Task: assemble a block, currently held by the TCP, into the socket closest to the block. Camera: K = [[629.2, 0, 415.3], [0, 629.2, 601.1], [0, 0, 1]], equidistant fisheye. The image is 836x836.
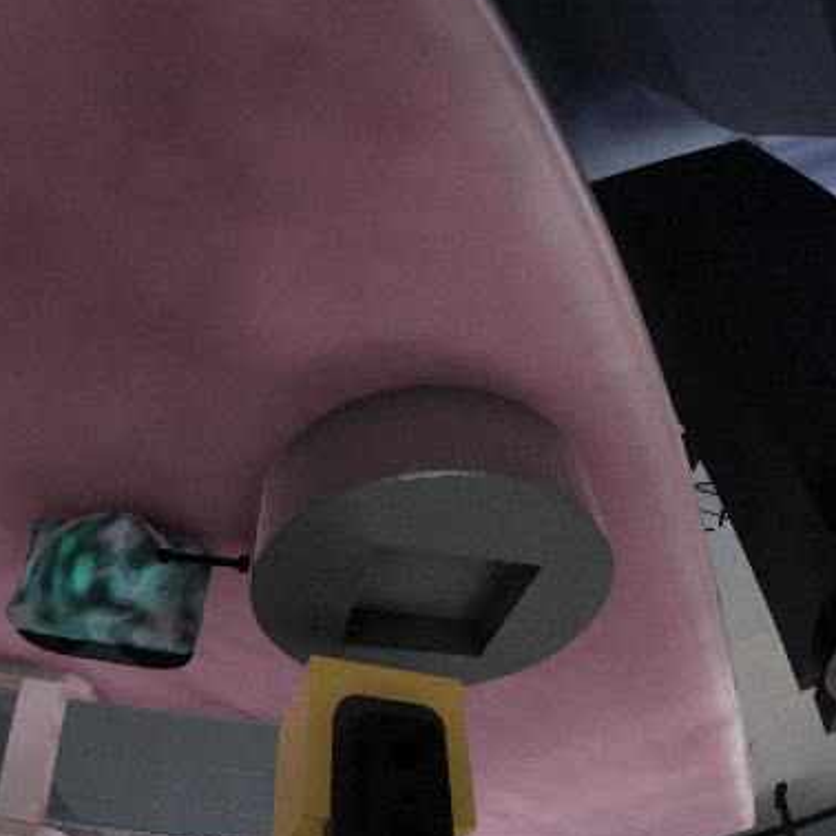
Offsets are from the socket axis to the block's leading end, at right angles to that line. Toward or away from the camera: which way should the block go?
Toward the camera
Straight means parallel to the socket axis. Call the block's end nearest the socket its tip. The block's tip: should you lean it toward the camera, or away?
toward
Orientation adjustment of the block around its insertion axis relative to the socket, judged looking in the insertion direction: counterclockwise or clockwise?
counterclockwise
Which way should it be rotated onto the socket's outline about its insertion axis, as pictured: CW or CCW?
CCW
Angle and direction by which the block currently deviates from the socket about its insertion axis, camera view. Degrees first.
6° clockwise
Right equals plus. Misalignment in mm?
-17.4 mm
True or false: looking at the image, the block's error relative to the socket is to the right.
False
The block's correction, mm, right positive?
17.4 mm
